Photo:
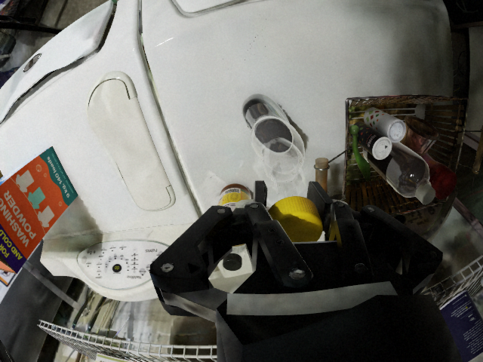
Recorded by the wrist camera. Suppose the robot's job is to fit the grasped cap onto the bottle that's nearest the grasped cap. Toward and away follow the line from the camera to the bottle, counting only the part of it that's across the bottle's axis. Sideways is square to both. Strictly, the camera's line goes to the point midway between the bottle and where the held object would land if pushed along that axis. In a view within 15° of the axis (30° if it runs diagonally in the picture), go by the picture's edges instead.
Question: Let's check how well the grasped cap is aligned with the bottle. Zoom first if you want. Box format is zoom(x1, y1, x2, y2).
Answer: zoom(220, 120, 360, 260)
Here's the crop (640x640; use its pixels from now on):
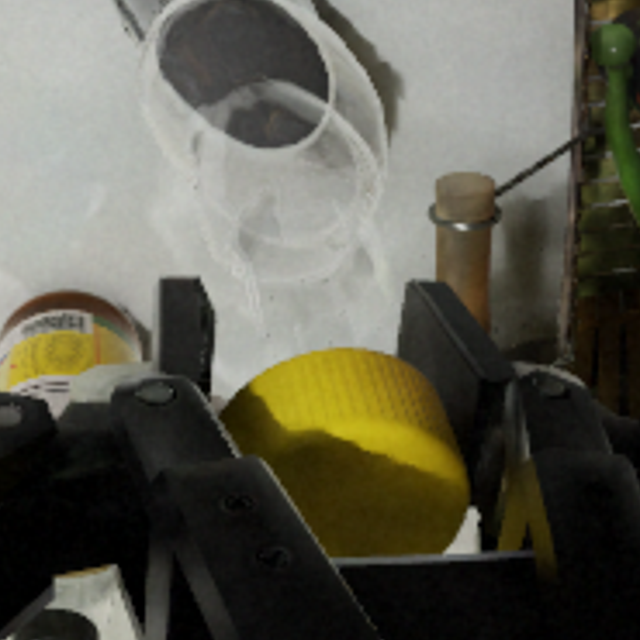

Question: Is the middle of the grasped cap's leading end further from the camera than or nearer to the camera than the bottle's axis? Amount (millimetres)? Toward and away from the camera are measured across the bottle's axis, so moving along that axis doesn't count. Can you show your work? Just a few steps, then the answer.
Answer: Leading end at [328, 444], bottle at [325, 298]
Gap along the axis ≈ 47.1 mm
Pushed straight on, it lands at [280, 277]
Its miss has a component of 33.9 px nearer to the camera
Scale that way ≈ 4.52 px/mm
Offset = 33.9 / 4.52 = 7.5 mm
=> Nearer, 7.5 mm
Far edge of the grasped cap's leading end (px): [353, 523]
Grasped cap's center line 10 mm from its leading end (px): [340, 491]
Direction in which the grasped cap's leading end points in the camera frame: [0.01, -0.51, 0.86]
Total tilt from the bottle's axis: 1°
